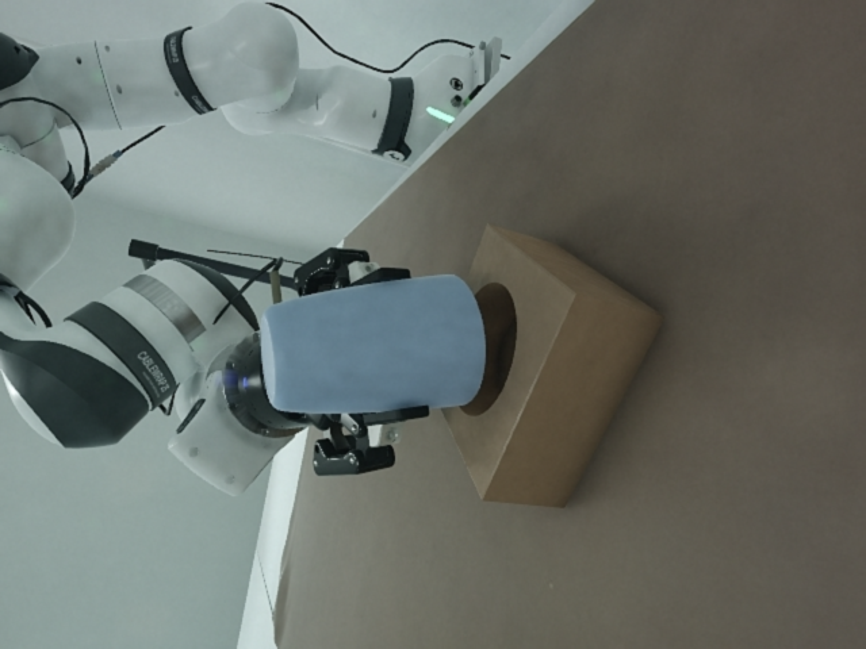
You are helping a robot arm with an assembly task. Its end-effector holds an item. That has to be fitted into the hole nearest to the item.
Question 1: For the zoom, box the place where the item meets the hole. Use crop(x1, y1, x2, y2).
crop(140, 80, 590, 530)
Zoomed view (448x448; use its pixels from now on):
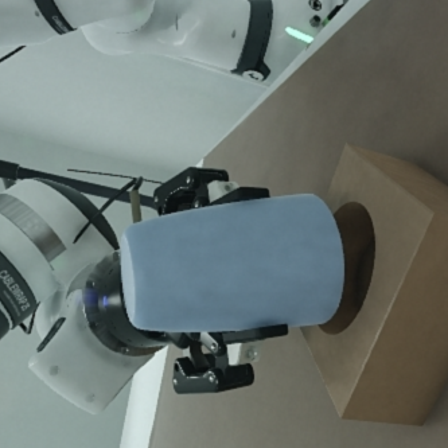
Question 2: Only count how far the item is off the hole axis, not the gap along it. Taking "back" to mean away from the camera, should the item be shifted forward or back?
back
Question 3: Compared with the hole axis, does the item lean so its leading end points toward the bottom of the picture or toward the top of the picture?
up
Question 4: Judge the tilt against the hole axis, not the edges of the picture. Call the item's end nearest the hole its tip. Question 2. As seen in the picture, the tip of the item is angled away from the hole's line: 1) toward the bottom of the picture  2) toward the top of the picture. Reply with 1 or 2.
2
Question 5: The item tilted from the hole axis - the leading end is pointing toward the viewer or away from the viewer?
away
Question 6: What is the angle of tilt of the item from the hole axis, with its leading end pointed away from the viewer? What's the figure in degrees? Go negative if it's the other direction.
+5
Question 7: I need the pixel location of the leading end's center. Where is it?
(312, 258)
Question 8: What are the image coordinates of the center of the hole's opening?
(339, 267)
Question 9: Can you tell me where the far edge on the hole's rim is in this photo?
(313, 261)
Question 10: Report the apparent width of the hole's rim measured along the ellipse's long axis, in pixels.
135 px
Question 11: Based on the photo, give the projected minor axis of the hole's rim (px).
60 px
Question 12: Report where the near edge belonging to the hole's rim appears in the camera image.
(372, 274)
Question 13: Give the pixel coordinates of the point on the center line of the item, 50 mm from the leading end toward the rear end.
(233, 266)
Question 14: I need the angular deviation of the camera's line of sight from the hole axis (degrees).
64°
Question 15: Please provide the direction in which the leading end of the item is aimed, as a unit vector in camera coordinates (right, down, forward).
[0.90, -0.08, 0.42]
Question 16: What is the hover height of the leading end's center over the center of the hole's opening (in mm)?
21.0 mm
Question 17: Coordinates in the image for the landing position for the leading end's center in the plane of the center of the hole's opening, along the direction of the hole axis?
(342, 265)
